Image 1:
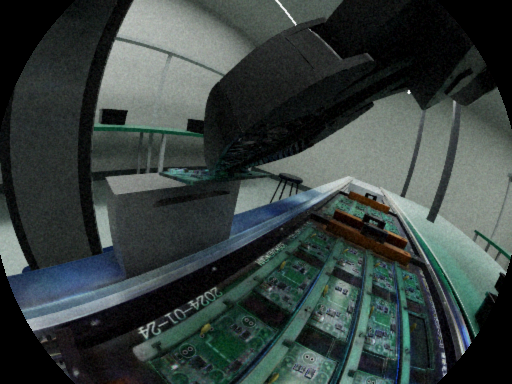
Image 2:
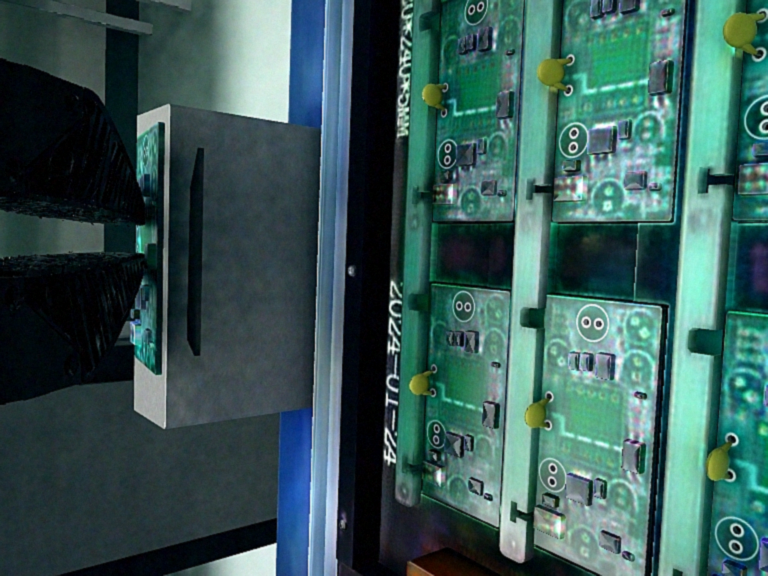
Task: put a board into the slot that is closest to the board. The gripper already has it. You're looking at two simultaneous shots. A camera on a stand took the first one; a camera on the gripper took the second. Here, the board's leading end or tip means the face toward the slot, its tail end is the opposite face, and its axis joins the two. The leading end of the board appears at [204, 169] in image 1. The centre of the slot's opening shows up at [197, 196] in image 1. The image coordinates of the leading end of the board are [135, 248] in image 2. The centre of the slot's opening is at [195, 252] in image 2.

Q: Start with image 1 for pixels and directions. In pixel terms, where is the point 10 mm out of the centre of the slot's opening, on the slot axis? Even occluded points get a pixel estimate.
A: [206, 202]
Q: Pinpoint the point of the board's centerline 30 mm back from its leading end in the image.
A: [239, 176]
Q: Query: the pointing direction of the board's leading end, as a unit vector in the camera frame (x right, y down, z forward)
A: [-0.82, -0.20, 0.53]
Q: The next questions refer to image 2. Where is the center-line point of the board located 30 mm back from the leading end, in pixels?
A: [155, 249]
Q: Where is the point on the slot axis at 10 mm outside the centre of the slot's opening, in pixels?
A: [208, 253]
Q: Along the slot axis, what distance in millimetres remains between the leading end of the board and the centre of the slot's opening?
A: 1.9 mm
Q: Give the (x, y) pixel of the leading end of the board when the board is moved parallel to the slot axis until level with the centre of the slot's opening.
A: [133, 248]
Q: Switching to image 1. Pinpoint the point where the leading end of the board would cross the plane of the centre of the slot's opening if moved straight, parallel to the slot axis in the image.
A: [202, 168]
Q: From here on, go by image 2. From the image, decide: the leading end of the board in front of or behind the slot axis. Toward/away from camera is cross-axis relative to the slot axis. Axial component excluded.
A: in front
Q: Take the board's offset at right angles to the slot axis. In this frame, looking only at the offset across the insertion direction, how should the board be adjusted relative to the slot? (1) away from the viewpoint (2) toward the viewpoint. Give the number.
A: 1
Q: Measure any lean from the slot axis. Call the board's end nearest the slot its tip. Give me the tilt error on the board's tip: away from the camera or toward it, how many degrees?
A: Away from the camera, 8.9°
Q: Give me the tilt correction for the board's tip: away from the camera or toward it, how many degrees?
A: Toward the camera, 8.9°
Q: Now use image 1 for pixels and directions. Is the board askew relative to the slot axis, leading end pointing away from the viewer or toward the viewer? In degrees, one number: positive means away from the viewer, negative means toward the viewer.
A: 3.6
